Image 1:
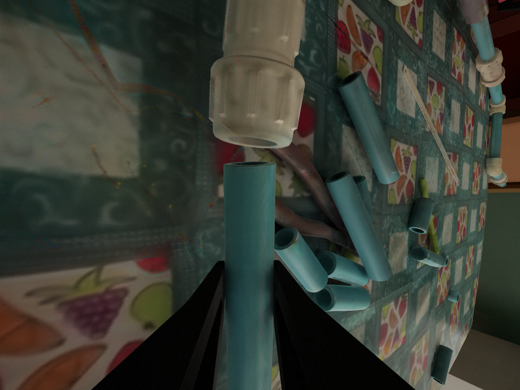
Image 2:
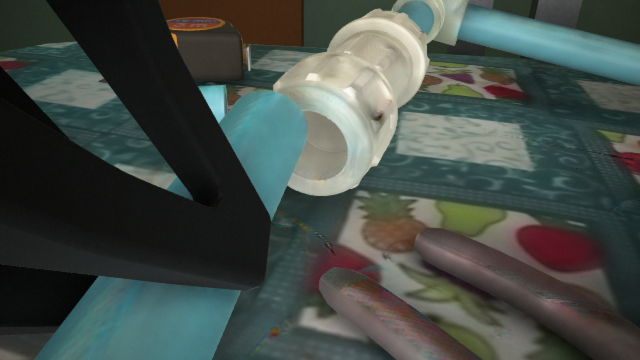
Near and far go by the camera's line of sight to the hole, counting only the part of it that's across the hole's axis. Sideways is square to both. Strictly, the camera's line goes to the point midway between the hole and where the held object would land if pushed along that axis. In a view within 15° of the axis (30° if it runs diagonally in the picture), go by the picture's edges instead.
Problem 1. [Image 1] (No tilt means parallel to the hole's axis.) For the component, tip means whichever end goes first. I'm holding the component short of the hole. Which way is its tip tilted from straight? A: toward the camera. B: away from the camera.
A
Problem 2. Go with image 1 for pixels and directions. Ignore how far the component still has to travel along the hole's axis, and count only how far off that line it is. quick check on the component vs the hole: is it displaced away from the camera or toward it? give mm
toward the camera, 12.3 mm
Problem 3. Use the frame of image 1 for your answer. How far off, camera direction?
12.3 mm too close to the camera.
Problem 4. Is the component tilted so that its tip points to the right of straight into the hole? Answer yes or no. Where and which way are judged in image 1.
no
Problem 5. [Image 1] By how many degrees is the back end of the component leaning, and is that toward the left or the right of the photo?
6°, toward the right.
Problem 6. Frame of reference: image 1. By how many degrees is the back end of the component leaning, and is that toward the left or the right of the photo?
6°, toward the right.
